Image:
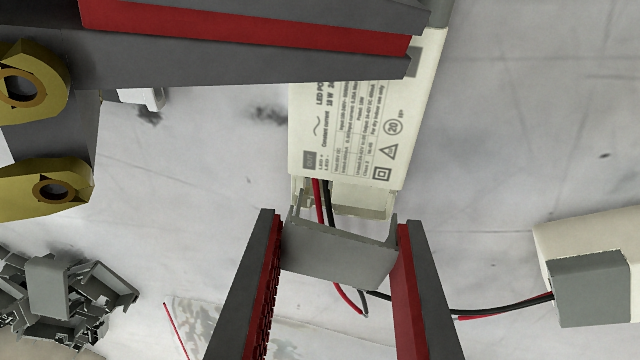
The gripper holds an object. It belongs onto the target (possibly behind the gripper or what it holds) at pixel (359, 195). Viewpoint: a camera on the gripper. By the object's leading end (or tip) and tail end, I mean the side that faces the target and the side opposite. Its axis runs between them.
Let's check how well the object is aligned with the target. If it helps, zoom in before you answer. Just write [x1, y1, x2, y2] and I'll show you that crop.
[250, 130, 420, 300]
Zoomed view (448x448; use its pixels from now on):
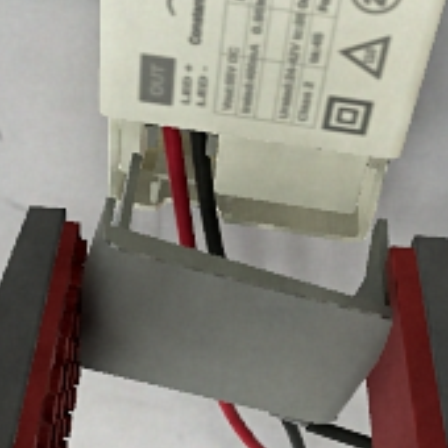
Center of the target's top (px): x=289, y=172
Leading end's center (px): x=236, y=239
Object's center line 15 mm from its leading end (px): x=232, y=325
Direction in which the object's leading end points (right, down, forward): [0.08, -0.65, 0.76]
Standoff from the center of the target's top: 3.6 mm
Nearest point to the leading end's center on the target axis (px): x=287, y=190
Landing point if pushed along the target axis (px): x=239, y=221
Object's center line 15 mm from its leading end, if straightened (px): x=224, y=324
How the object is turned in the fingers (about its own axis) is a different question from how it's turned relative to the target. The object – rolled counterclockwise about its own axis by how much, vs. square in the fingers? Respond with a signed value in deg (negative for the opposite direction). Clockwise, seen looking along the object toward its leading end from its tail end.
-13
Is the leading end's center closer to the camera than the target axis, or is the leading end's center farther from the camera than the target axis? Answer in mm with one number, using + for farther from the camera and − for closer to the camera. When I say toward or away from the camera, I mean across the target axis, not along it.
10.6
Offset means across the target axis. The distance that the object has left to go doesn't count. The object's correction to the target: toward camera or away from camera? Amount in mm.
Toward camera, 10.6 mm.
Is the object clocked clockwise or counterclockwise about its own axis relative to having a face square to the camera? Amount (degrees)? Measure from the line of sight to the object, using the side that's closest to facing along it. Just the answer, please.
Clockwise, 16°
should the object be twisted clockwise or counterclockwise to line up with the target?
counterclockwise
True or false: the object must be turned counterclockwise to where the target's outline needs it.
True
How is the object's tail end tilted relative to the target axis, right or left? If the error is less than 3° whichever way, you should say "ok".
Right
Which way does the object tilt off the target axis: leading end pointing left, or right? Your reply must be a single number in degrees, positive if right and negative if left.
-4
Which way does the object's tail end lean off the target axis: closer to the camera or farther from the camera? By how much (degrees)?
0°
